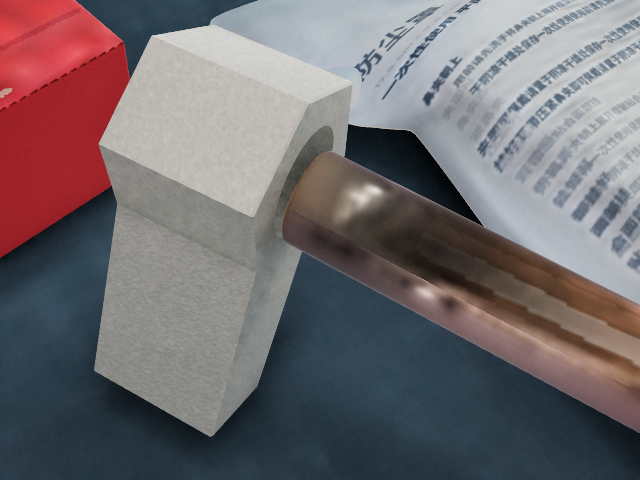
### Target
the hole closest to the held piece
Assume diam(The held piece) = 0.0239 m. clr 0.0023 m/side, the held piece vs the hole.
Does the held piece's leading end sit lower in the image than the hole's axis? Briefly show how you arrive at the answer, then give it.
Leading end at (304, 194), hole at (305, 182)
Gap along the axis ≈ 1.5 mm
Pushed straight in, it lands at (299, 192)
Its miss has a component of 11.4 px toward the bottom of the picture
Scale that way ≈ 4.26 px/mm
Offset = 11.4 / 4.26 = 2.7 mm
Answer: Yes
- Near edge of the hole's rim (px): (288, 174)
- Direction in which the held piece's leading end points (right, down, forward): [-0.86, -0.46, 0.21]
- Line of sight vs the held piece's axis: 75 degrees
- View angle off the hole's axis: 73 degrees
